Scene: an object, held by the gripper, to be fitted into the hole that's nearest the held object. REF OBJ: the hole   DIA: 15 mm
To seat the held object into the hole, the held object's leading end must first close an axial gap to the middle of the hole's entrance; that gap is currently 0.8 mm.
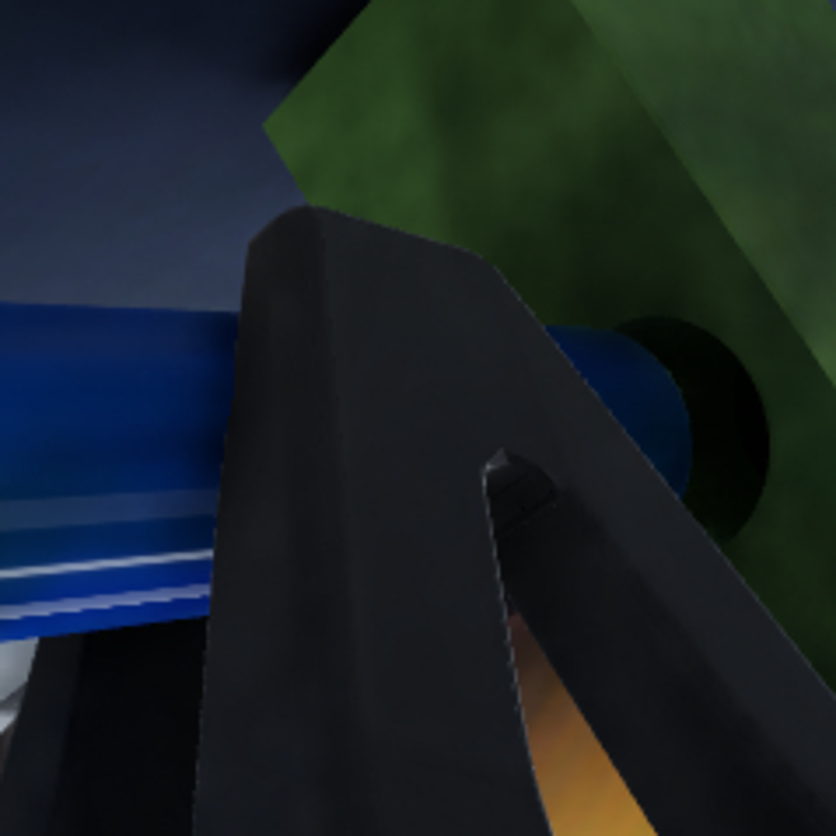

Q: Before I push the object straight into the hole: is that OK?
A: Not yet. Swing the object's tail end 4.9° down in the image, pivoting on its leading end. Move the object 3.4 mm toward the camera. Then slide it straight in.
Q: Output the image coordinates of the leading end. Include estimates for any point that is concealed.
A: [605, 444]
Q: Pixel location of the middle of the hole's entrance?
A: [659, 439]
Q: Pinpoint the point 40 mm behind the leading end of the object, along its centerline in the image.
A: [95, 467]
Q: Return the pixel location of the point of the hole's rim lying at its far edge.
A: [559, 459]
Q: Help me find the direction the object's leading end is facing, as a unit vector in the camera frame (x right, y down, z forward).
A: [0.62, 0.02, 0.79]
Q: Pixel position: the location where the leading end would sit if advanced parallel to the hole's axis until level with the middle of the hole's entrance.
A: [612, 443]
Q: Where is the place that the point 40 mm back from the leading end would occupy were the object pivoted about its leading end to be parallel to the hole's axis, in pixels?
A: [109, 542]
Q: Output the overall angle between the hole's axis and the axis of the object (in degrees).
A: 4.9°
